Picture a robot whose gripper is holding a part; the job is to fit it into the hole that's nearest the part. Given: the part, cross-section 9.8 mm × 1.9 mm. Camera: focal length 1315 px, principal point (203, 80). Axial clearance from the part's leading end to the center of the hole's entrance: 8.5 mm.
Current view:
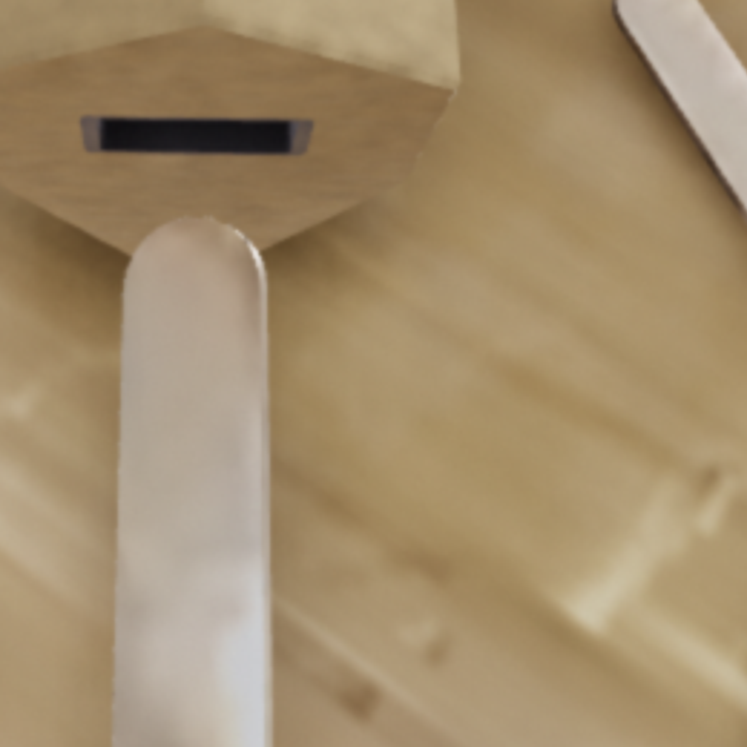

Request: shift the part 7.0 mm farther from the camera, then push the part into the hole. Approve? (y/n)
No. Tilt the part's tail end 3 degrees closer to the camera, pivoting on its leading end. Twist it 19 degrees clockwise, as seen from its tail end. Then make that move, and push it straight in.
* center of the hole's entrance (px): (196, 136)
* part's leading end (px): (194, 218)
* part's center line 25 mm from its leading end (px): (192, 608)
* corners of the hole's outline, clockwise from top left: (95, 118), (299, 121), (290, 153), (99, 150)
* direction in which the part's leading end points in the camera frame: [0.00, -0.94, 0.33]
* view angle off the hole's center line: 70 degrees
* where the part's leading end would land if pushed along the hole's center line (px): (196, 103)
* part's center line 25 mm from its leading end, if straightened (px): (191, 608)
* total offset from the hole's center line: 7.0 mm
